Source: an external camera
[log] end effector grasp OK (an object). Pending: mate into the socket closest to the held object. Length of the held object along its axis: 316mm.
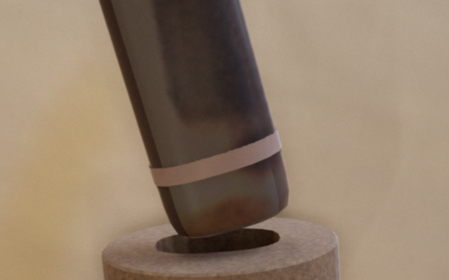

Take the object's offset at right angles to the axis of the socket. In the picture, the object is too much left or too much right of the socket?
Too much right
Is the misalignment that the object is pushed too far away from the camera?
No
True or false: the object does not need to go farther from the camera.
False
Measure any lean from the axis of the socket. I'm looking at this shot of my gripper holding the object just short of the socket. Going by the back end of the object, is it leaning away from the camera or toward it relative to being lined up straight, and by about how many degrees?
Toward the camera, 7°
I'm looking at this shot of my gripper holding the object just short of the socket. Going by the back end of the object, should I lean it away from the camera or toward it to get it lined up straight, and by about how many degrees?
Away from the camera, 7°
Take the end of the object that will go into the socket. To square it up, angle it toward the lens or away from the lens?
Toward the lens
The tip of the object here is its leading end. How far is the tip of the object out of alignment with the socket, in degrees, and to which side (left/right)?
12 degrees, right
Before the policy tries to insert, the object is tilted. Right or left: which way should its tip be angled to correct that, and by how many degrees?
Left, 12 degrees
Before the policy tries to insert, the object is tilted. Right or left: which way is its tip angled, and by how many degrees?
Right, 12 degrees
